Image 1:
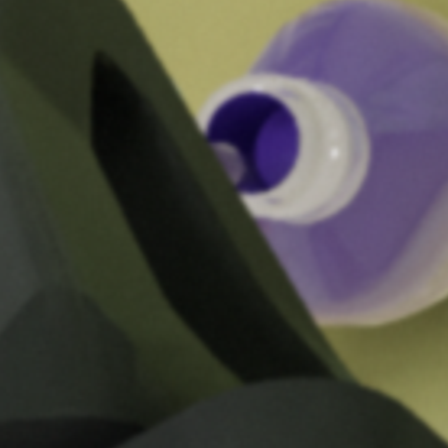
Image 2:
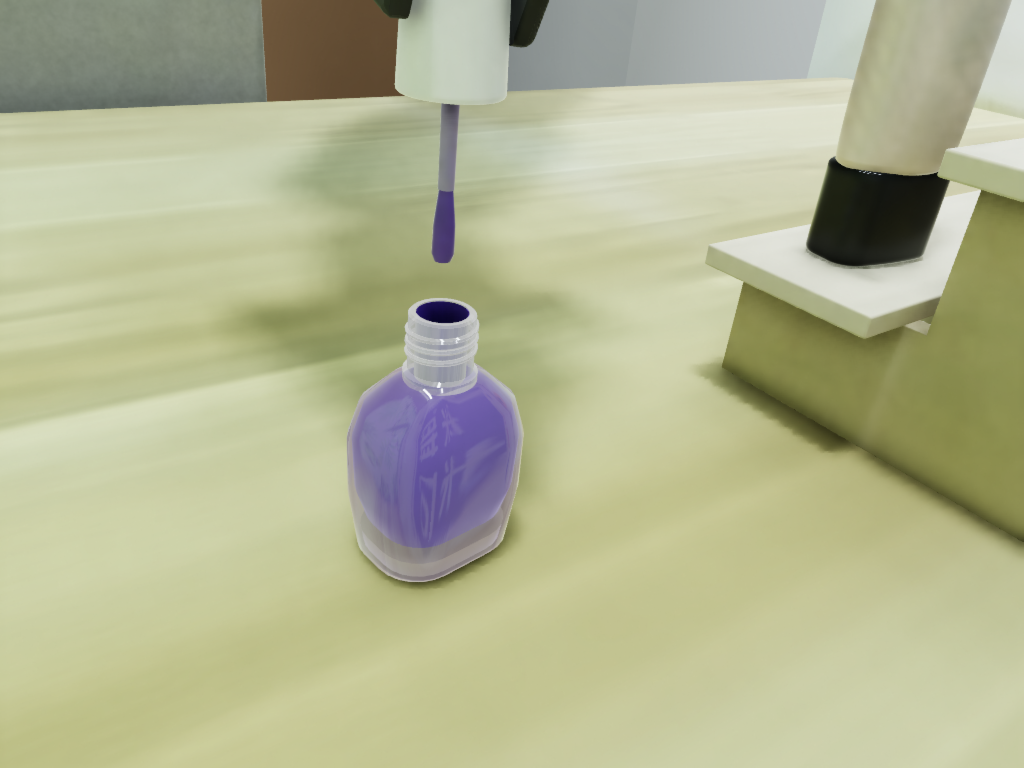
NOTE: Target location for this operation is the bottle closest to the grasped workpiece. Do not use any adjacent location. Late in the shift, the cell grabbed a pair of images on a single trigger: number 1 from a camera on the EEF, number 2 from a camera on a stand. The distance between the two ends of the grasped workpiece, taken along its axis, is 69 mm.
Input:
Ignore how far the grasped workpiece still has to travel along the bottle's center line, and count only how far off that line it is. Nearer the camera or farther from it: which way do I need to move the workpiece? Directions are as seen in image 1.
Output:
Farther from it.

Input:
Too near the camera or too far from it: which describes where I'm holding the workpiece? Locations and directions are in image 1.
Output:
Too near the camera.

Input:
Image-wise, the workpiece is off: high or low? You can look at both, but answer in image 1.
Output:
Low

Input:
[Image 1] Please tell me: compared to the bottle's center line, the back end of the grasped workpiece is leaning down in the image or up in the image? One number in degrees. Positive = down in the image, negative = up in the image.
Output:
+0.6
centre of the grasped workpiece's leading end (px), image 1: (228, 167)
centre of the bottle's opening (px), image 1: (251, 142)
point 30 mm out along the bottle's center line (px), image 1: (111, 117)
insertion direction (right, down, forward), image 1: [0.38, 0.04, 0.93]
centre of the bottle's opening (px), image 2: (442, 311)
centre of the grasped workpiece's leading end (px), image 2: (442, 260)
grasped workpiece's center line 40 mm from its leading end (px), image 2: (455, 6)
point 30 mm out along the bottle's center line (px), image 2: (451, 136)
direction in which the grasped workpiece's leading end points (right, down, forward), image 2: [-0.09, 0.87, 0.49]
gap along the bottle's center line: 0.8 cm
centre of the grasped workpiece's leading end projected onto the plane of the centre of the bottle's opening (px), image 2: (440, 304)
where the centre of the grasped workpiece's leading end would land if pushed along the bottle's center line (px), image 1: (262, 172)

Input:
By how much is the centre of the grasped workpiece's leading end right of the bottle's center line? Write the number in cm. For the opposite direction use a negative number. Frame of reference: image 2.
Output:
-0.1
